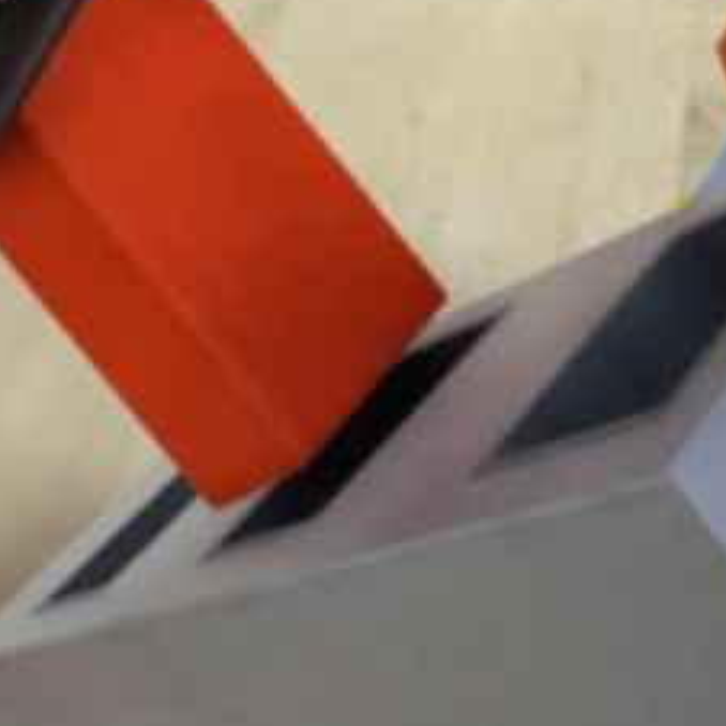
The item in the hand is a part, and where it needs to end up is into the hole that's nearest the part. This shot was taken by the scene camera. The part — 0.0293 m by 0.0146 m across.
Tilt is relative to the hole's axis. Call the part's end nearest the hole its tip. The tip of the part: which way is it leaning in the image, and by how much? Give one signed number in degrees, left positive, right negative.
-2°
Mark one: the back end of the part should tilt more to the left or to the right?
right
